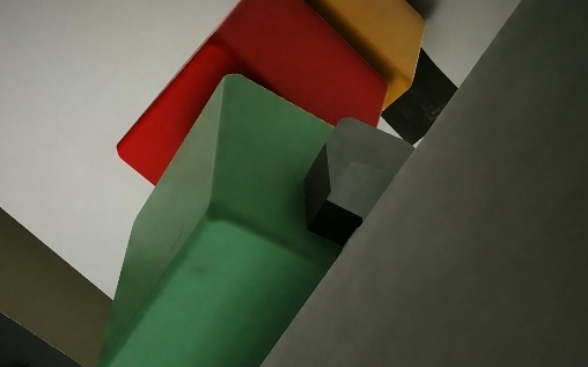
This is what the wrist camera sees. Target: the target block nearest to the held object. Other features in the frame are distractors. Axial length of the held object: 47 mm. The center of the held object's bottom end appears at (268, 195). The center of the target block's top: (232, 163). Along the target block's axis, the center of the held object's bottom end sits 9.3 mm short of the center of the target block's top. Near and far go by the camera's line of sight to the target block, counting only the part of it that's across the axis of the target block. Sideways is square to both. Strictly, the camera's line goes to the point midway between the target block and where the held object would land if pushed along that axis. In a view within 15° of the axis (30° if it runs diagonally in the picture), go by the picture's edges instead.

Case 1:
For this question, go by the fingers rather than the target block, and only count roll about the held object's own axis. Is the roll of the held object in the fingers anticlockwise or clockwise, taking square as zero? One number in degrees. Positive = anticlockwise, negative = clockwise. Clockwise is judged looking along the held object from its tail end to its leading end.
-6
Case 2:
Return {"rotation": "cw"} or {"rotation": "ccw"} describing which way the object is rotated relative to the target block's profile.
{"rotation": "ccw"}
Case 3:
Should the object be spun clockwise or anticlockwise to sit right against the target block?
clockwise
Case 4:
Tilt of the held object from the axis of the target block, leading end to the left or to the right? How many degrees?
left, 14°
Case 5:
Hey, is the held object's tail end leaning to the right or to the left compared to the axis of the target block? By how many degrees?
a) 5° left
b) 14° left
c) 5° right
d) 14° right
d
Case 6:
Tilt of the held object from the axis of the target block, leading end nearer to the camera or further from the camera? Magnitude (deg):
further, 7°
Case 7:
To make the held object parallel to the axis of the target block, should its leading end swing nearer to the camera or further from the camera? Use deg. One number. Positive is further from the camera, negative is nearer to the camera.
-7
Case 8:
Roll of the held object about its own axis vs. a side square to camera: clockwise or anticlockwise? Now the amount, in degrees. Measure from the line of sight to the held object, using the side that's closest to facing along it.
clockwise, 31°
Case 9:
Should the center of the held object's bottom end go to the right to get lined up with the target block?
no
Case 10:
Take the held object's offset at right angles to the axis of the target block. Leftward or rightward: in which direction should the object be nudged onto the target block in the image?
Leftward
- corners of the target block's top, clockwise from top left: (212, 33), (366, 175), (247, 265), (109, 153)
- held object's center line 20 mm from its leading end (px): (268, 251)
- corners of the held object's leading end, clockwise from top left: (228, 65), (411, 167), (298, 294), (132, 221)
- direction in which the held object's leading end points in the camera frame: [-0.03, -0.63, 0.78]
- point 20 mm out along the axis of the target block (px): (204, 213)
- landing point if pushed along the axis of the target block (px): (278, 172)
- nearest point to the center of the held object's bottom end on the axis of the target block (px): (220, 185)
